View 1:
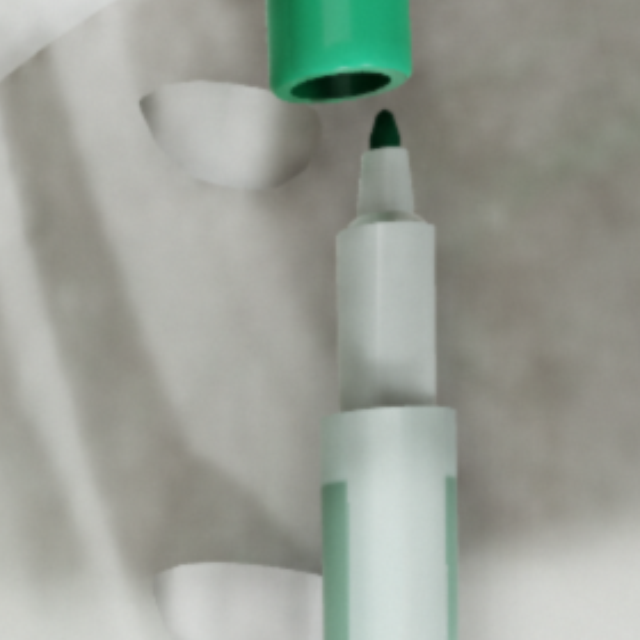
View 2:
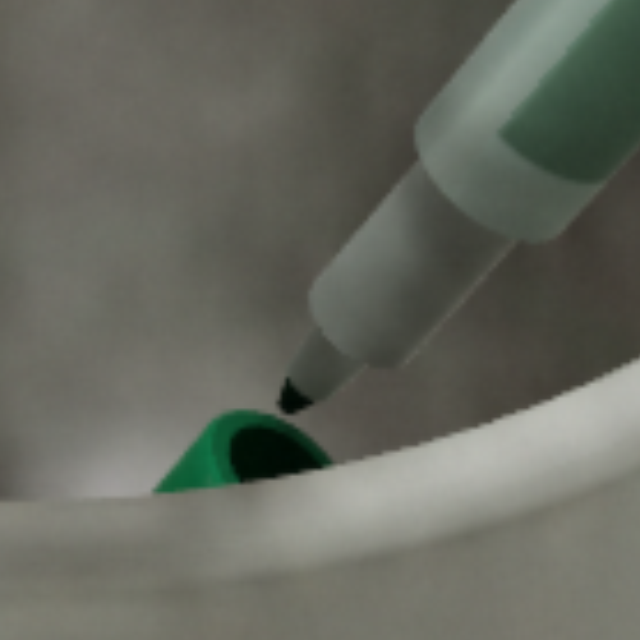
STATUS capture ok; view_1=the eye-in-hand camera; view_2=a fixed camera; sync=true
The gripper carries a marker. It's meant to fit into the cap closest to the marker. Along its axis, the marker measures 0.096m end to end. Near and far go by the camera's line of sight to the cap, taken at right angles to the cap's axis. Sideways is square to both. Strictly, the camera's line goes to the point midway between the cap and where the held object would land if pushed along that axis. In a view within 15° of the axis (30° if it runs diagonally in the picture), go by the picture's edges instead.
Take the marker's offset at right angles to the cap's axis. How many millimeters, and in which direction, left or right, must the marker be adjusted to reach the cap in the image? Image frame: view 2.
2.3 mm, right
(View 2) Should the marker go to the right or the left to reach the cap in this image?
The right
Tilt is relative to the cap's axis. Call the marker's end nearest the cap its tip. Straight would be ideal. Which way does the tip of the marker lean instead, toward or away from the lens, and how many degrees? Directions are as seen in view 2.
Away from the lens, 2°
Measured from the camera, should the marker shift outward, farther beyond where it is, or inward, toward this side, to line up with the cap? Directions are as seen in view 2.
Inward
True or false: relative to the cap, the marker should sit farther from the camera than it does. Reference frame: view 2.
False
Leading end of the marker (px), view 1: x=384, y=109
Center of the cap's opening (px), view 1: x=340, y=85
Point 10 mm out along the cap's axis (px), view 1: x=345, y=229
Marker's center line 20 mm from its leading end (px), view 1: x=386, y=394
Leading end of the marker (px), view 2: x=282, y=411
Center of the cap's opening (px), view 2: x=280, y=473
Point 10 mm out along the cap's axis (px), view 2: x=374, y=367
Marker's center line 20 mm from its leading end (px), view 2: x=476, y=191
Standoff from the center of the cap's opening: 2.1 mm
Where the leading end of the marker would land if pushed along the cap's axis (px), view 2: x=264, y=432
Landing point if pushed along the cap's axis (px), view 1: x=383, y=79
